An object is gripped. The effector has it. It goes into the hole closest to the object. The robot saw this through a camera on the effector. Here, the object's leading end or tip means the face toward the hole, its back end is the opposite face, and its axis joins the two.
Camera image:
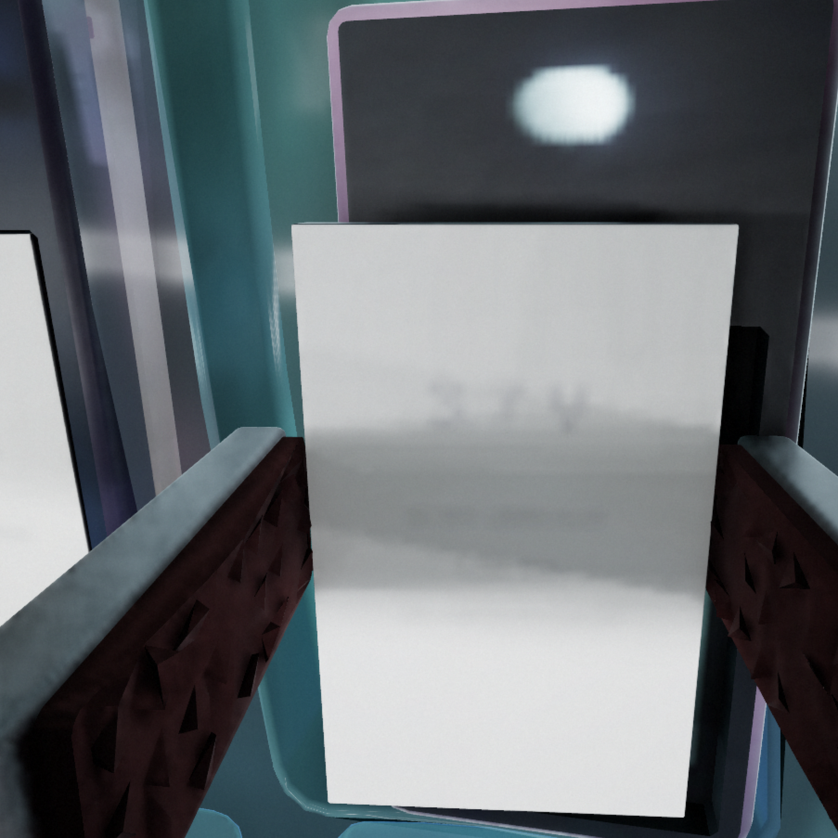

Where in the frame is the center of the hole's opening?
(558, 594)
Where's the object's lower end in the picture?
(507, 530)
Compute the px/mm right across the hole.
8.2
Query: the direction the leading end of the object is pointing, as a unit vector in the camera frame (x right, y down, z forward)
[0.05, -0.24, 0.97]
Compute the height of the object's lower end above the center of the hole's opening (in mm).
6.8 mm
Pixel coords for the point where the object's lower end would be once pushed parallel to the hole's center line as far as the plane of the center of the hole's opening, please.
(513, 502)
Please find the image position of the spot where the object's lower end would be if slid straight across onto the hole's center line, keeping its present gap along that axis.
(556, 628)
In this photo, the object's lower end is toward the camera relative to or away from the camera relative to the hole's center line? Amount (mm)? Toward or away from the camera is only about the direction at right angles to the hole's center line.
Toward, 11.4 mm
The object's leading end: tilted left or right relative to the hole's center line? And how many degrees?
Left, 6 degrees
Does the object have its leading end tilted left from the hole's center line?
Yes
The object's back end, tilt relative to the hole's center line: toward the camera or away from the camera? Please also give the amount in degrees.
Toward, 1 degree
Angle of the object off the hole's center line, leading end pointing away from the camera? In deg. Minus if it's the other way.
+1
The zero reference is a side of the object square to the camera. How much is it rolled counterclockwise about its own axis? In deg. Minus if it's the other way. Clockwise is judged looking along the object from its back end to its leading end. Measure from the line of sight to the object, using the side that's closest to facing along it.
-1
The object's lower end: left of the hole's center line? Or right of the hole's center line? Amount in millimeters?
Left, 6.9 mm
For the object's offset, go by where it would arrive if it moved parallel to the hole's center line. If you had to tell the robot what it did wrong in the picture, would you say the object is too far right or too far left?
I'd say it's too far left.
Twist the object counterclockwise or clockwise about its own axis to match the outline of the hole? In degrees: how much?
0 degrees
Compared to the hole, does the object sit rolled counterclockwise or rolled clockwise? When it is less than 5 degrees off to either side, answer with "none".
none
